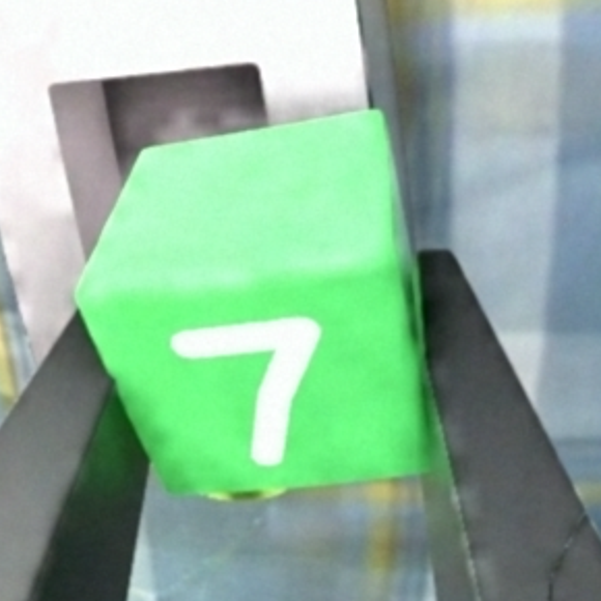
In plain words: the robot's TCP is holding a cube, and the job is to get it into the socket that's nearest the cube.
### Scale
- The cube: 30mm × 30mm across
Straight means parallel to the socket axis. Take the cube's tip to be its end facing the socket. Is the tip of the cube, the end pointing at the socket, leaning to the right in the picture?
No

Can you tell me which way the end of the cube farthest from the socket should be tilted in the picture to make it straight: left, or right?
Left

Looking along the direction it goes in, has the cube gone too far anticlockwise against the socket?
Yes

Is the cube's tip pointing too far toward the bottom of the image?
No

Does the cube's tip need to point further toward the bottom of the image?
Yes

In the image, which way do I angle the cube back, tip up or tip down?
Tip down

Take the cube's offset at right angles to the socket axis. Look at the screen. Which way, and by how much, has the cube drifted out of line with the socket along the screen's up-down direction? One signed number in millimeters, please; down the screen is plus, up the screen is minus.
+2.2 mm

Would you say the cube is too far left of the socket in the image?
No

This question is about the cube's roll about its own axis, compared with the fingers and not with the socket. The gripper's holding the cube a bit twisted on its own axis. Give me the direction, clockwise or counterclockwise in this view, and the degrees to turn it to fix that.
Clockwise, 10.5°

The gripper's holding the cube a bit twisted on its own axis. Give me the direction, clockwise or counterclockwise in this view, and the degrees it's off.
Counterclockwise, 10.5°

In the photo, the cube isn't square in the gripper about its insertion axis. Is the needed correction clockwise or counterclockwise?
Clockwise
